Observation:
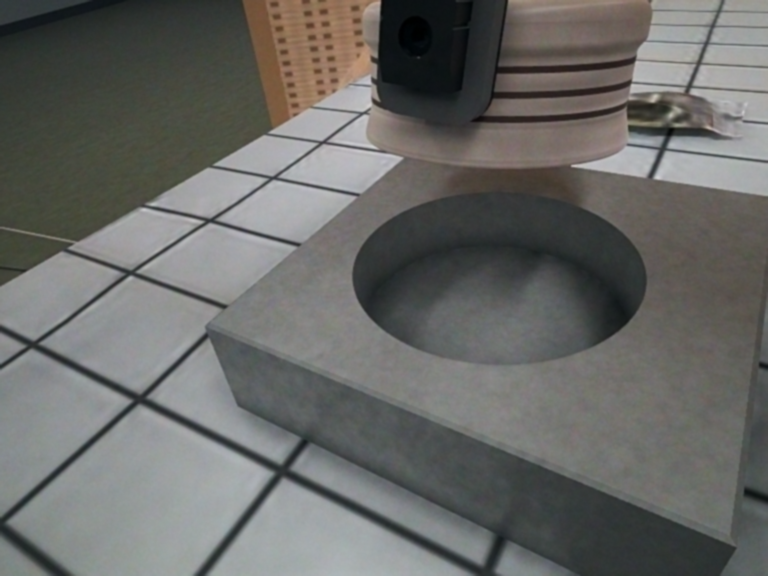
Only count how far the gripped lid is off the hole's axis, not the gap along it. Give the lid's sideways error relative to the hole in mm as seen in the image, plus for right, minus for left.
-1 mm
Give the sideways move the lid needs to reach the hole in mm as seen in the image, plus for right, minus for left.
+1 mm
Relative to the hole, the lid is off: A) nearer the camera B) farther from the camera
B
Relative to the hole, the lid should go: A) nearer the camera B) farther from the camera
A
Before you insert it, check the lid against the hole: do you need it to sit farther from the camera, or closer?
Closer
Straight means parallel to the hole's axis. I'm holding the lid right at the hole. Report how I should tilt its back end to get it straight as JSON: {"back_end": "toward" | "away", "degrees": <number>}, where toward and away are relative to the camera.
{"back_end": "toward", "degrees": 11}
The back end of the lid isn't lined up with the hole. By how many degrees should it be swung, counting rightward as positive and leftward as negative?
-3°
